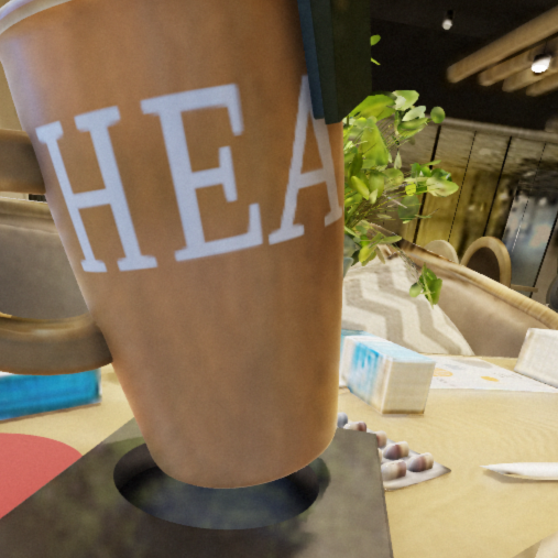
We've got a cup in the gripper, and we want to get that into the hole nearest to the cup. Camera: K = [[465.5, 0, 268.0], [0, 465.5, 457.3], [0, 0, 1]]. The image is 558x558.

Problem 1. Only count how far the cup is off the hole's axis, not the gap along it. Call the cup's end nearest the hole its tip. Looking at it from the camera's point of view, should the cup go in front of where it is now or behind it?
front

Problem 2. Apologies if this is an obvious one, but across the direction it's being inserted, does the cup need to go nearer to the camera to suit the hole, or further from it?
nearer

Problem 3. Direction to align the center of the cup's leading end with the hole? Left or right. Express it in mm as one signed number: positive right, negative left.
-9

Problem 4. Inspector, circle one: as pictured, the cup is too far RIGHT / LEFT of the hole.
Right

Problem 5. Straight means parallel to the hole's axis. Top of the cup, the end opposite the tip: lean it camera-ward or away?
Away

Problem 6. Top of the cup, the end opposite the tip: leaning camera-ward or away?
Camera-ward

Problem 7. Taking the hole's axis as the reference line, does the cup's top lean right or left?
Left
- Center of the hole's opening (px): (219, 472)
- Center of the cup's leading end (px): (244, 435)
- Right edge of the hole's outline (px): (318, 480)
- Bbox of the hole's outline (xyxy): [113, 433, 319, 529]
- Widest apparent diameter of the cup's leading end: 182 px
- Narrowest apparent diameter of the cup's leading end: 93 px
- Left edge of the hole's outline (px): (116, 463)
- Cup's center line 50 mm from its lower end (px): (222, 313)
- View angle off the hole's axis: 63°
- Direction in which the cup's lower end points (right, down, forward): [0.13, 0.83, 0.55]
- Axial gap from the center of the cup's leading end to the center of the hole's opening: 10 mm
